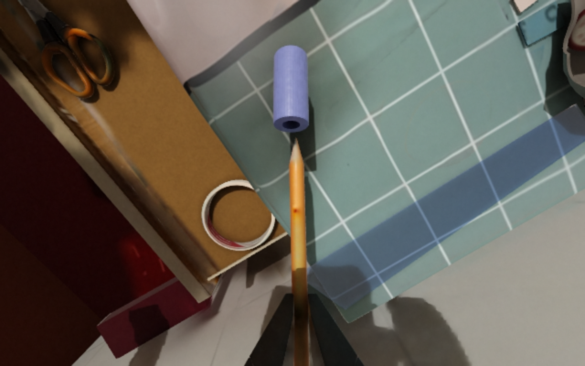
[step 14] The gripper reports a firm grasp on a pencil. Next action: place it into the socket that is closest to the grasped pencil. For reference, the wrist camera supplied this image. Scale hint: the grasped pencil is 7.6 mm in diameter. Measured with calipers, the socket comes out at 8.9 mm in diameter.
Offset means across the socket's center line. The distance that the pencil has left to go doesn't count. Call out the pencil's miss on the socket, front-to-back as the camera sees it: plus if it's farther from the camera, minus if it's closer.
+6.0 mm

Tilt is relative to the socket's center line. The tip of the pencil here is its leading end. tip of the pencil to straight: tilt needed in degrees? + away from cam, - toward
+4°

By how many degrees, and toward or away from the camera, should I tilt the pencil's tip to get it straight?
4 degrees, away from the camera.

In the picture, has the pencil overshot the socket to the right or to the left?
It has overshot to the right.

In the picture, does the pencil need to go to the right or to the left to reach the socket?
It needs to go to the left.
